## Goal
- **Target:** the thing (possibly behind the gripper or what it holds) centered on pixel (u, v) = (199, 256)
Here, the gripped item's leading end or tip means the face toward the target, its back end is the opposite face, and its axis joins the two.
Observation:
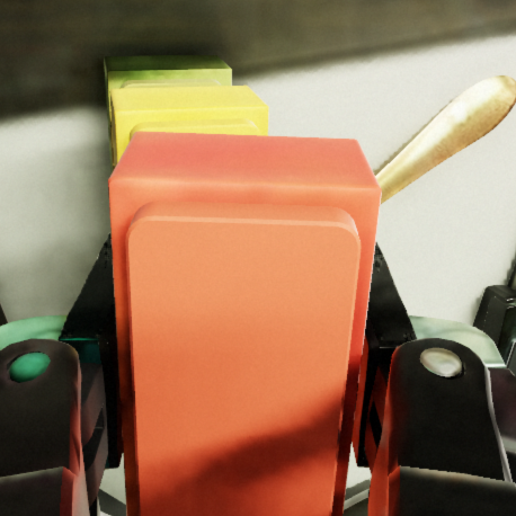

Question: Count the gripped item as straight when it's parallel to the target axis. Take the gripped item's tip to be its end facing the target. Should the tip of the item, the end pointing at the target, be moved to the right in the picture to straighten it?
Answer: No
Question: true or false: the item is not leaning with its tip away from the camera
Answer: false
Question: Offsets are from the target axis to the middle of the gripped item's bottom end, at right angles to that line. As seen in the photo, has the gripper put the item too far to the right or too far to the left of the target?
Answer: It has put it too far to the right.
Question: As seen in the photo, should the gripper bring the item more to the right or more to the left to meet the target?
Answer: It should bring it more to the left.
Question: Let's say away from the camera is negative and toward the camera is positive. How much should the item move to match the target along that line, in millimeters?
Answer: -7.2 mm
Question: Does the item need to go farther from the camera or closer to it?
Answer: Farther from the camera, by 7.2 mm.
